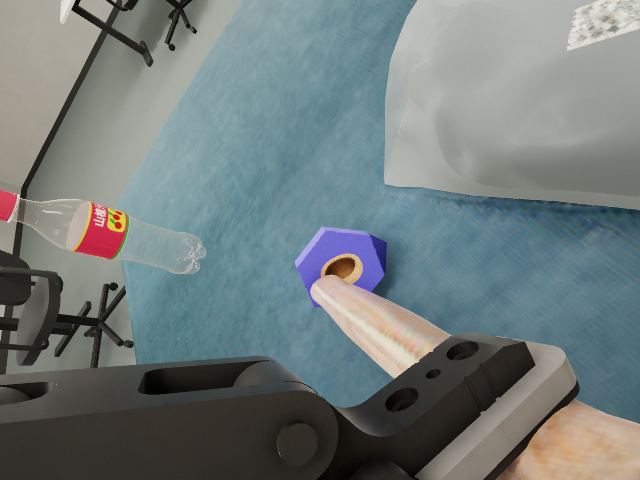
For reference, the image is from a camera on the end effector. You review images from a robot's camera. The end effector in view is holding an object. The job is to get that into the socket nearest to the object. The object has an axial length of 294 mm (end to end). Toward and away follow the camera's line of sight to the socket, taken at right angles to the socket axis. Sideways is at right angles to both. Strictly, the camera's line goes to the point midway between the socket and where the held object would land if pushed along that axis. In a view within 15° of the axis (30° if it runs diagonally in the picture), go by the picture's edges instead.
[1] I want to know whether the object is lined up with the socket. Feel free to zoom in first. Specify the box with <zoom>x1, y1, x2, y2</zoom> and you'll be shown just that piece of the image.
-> <zoom>260, 240, 420, 400</zoom>
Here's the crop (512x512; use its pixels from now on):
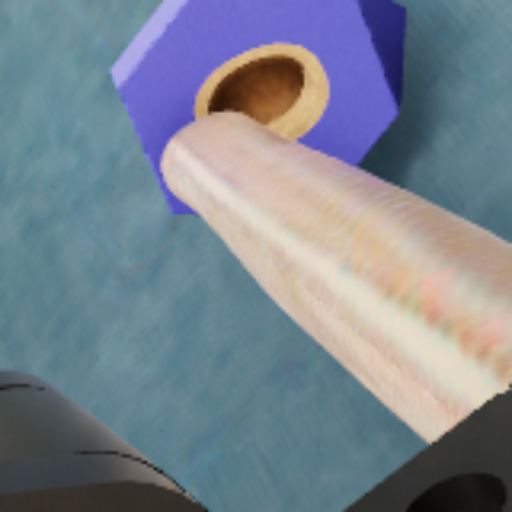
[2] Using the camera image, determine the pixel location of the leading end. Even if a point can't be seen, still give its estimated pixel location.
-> (213, 156)
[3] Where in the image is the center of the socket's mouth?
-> (262, 101)
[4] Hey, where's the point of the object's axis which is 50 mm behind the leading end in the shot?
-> (254, 187)
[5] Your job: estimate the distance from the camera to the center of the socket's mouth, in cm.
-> 30.6 cm
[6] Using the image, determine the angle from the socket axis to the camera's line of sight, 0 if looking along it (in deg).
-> 22.7°
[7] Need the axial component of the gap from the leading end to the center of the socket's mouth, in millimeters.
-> 4.1 mm
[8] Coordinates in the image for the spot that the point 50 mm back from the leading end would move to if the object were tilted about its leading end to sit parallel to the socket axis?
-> (257, 240)
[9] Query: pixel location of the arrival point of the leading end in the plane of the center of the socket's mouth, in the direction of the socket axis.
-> (210, 151)
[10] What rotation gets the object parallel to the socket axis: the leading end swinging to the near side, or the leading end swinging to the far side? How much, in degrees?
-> Near side, 12.0°
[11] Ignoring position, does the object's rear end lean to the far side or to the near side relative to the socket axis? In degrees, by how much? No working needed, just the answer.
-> Near side, 12.0°
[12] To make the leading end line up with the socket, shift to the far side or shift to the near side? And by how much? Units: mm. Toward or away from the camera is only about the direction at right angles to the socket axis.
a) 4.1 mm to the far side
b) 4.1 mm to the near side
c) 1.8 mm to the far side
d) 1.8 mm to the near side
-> b
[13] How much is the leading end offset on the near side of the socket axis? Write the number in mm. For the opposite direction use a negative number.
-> -4.1
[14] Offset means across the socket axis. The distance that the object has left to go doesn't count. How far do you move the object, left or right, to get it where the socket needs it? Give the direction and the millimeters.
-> 18.1 mm right
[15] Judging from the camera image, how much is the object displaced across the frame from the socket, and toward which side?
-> 18.1 mm toward the left
